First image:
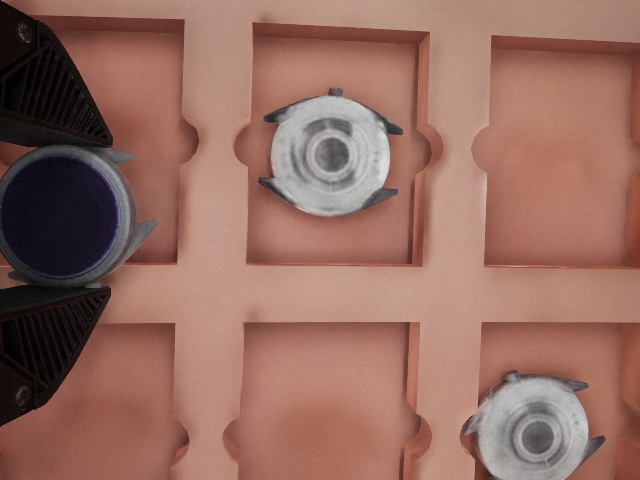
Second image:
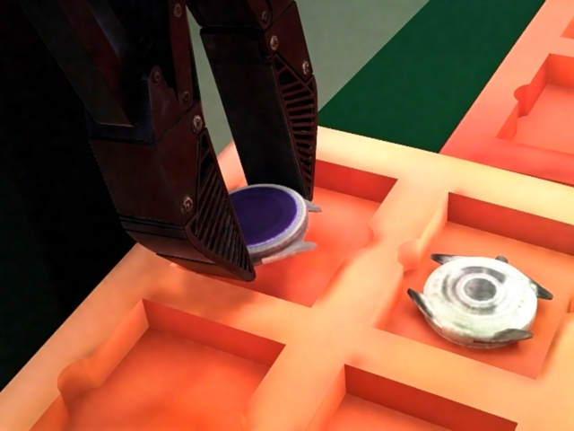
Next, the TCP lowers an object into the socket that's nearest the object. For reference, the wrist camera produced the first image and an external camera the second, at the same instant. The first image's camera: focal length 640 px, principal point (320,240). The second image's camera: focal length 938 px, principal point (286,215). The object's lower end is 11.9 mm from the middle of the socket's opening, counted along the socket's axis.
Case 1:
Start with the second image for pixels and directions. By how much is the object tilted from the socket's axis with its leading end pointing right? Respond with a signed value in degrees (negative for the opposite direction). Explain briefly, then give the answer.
Leading end at (256,236)
10 mm back along its center line: (250,215)
If it were straight, that would be at (253,216)
The difference has a component of 2.8 px left
At about 2.73 px/mm, that's 2.8 / 2.73 = 1.0 mm
Its back end leans asin(1.0 / 10) = 6° that way, so its leading end points right
=> 6
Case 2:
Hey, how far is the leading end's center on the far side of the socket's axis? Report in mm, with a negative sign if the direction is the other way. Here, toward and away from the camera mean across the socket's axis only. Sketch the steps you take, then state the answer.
The second image: leading end at (256,236), socket at (289,220)
The first image: leading end at (74,216), socket at (88,142)
Let g be the gap along the axis, d the offset away from the second image's camera, and s the offset to the right in the second image
s ≈ -13.3 mm
In the second image it looks -4.6 mm out along the axis: 0.75 g + 0.66 d + 0.02 s = -4.6
In the first image it looks 22.5 mm across the axis (down is positive): -0.59 d - 0.81 s = 22.5
Solving: g = 11.7 mm, d = -19.9 mm
=> -19.9
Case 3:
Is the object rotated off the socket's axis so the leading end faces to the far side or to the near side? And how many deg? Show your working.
If it were straight, the object would be seen about 48° from end-on
It's seen about 52° from end-on
Its back end leans 52 - 48 = 4° to the far side, so its leading end points to the near side
=> 4° to the near side
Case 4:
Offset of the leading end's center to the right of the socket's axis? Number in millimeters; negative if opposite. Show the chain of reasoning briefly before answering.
Leading end at (256,236), socket at (289,220)
Gap along the axis ≈ 11.9 mm
Pushed straight in, it lands at (259,259)
Its miss has a component of 34.1 px left
Scale that way ≈ 2.57 px/mm
Offset = 34.1 / 2.57 = 13.3 mm
=> -13.3
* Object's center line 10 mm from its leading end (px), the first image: (59,216)
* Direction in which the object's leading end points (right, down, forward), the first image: [0.05, -0.02, 1.00]
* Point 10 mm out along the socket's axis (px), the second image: (287,201)
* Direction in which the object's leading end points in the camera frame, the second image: [0.18, 0.78, 0.60]
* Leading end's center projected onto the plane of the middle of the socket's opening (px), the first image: (85,216)
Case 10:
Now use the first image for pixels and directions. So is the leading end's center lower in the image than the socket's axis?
Yes
